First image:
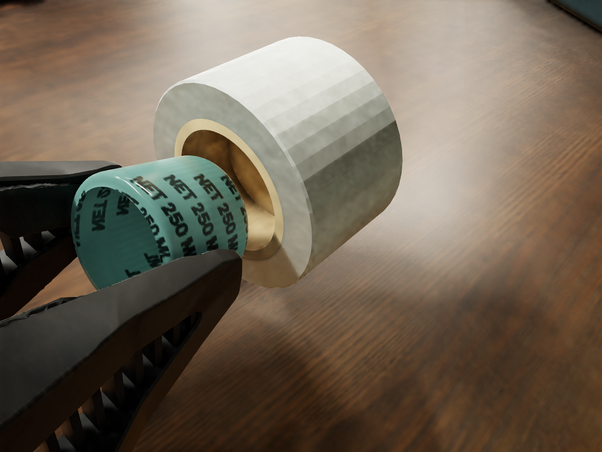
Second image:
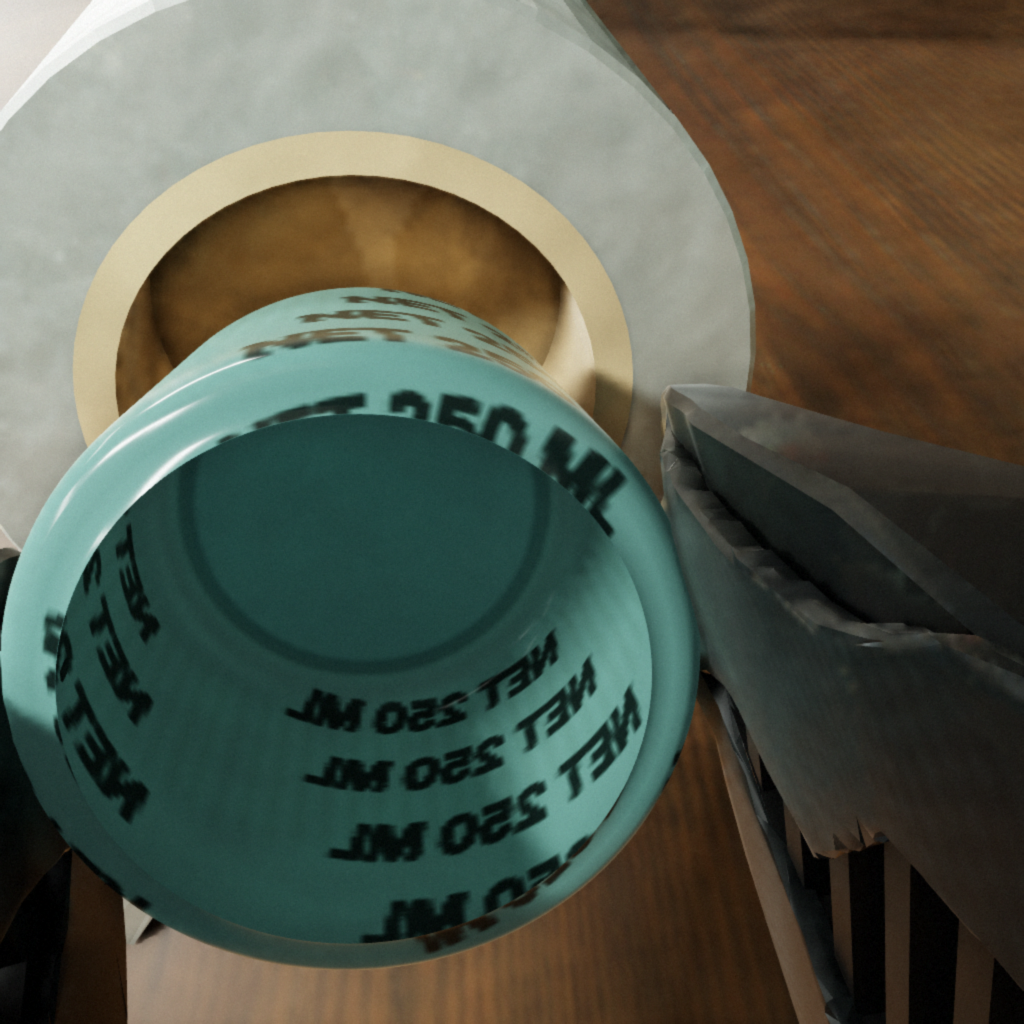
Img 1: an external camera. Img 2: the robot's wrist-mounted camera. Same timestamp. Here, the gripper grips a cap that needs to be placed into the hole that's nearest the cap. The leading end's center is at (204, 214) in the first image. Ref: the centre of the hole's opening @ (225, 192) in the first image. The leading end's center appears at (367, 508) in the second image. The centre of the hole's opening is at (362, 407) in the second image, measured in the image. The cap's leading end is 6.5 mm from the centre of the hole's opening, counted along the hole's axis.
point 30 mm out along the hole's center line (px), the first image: (128, 251)
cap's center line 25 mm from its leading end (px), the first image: (127, 244)
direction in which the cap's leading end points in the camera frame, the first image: [0.54, -0.28, 0.80]
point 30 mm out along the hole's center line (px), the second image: (369, 706)
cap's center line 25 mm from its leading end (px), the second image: (364, 668)
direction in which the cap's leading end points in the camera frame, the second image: [-0.12, -0.32, 0.94]
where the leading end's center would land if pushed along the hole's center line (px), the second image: (366, 457)
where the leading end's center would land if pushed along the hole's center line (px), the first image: (222, 203)

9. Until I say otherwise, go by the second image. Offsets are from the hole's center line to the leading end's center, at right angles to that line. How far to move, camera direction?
4.4 mm toward the camera.

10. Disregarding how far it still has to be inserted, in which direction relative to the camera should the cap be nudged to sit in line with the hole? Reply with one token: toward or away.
toward

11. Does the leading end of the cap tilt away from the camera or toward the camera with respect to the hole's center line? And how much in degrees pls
away, 17°

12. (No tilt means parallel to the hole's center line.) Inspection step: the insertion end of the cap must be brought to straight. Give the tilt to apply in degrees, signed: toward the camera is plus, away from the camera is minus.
17°

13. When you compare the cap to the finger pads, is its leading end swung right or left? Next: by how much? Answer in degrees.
left, 4°

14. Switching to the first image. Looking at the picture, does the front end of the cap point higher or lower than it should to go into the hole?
lower

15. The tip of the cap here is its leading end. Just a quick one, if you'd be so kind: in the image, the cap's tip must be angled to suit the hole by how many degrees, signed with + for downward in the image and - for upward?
-8°

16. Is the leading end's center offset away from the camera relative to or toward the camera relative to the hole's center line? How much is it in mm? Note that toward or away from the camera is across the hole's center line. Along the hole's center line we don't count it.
away, 4.0 mm

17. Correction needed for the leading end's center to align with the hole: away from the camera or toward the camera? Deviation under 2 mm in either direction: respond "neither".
toward

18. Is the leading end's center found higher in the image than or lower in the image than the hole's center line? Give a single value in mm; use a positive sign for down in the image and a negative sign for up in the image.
1.9
